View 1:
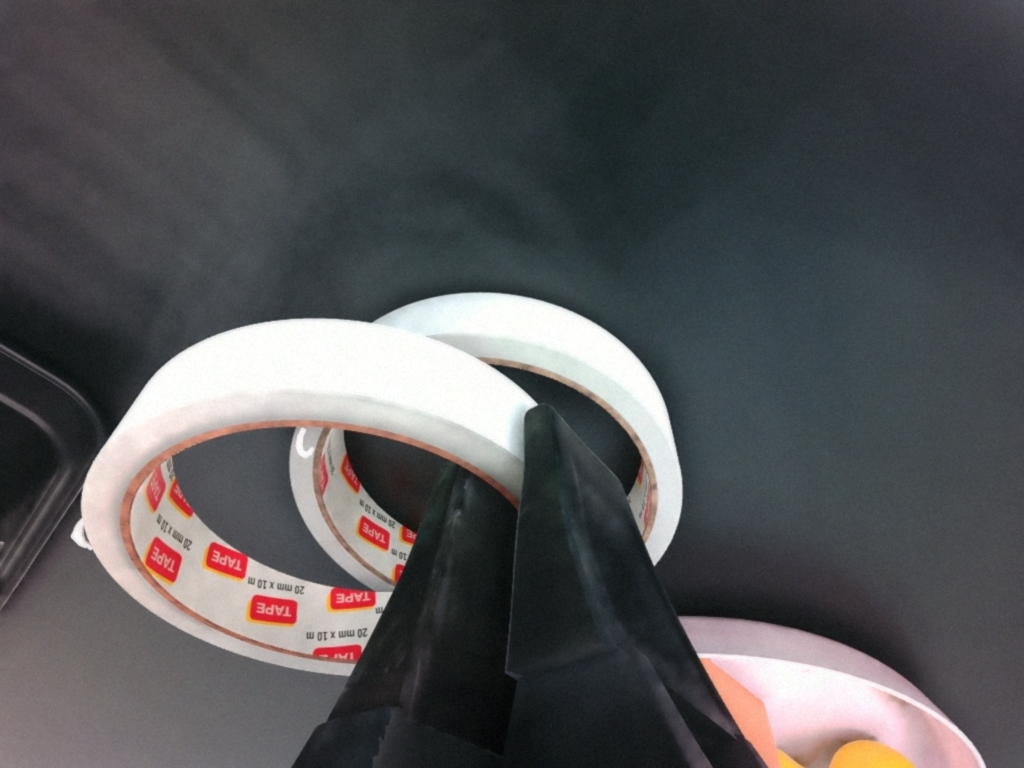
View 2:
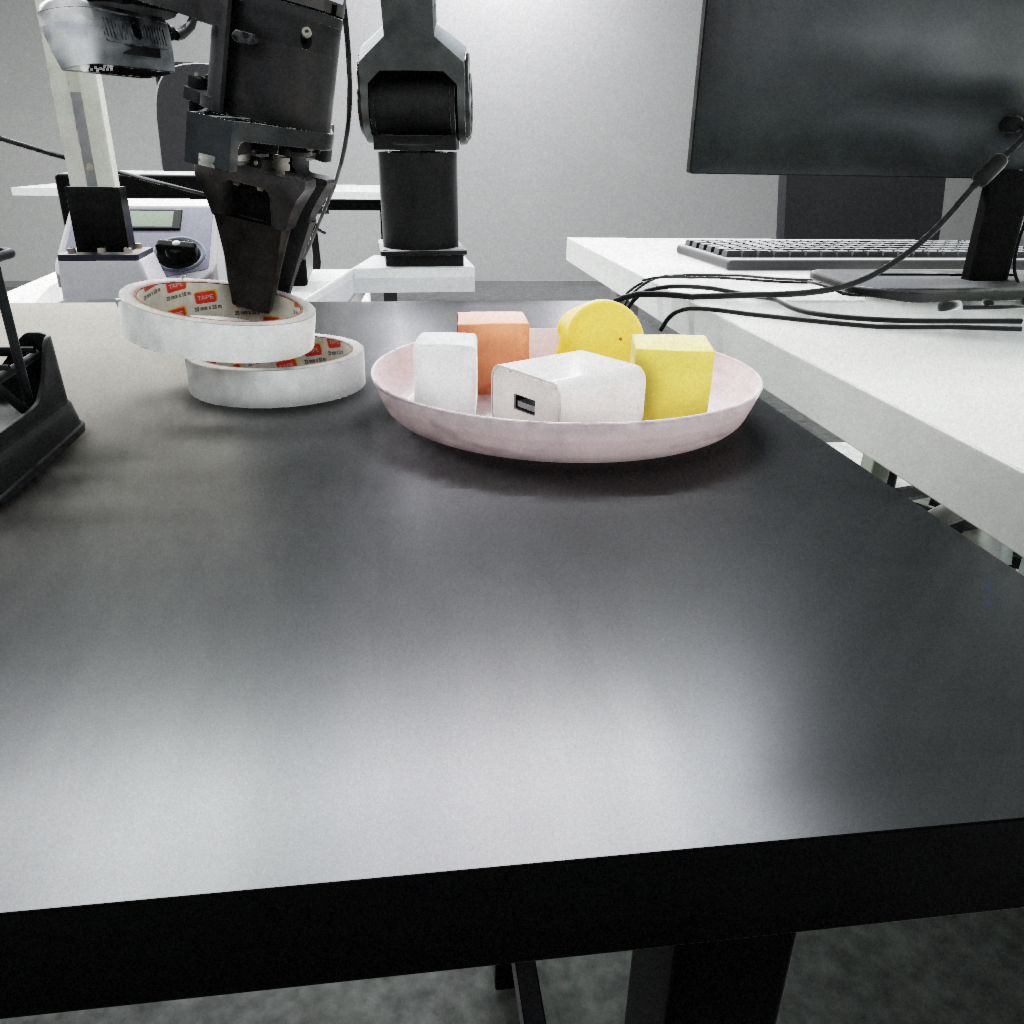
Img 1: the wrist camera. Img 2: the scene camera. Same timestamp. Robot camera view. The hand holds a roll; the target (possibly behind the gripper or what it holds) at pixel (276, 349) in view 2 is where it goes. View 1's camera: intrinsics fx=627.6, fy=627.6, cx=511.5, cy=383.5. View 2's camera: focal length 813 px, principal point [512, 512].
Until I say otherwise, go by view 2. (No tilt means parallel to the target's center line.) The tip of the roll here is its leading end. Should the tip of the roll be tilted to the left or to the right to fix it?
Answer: The tip should be tilted to the right.
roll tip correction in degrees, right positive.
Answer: 7
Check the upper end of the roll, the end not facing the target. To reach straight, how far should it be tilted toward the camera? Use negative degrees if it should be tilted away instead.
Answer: -4°
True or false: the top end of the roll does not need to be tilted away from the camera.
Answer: False
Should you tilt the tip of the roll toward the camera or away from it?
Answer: toward
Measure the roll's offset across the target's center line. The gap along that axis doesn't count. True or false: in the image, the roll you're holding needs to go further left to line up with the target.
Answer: False
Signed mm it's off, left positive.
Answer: 26 mm
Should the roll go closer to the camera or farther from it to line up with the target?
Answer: Farther
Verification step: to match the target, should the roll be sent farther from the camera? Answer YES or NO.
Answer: YES
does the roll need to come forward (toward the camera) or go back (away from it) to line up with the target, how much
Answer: back, 5 mm
